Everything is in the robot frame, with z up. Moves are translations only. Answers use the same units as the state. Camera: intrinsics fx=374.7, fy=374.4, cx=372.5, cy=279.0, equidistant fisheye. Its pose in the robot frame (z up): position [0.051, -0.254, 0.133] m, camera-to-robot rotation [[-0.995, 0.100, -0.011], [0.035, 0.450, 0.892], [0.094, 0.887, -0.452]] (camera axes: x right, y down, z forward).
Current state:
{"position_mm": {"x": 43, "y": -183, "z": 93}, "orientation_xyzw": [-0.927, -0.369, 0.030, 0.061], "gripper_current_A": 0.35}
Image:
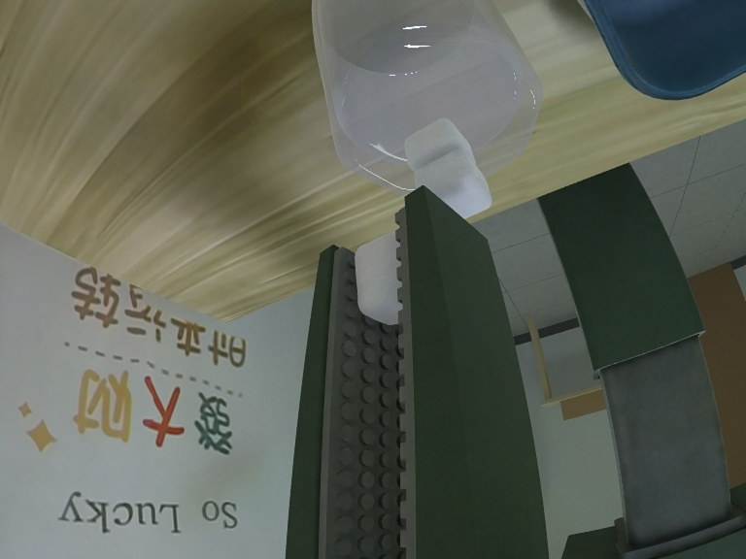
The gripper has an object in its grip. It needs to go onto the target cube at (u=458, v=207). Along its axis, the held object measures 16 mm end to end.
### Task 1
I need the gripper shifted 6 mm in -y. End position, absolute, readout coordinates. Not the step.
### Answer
{"x": 43, "y": -189, "z": 93}
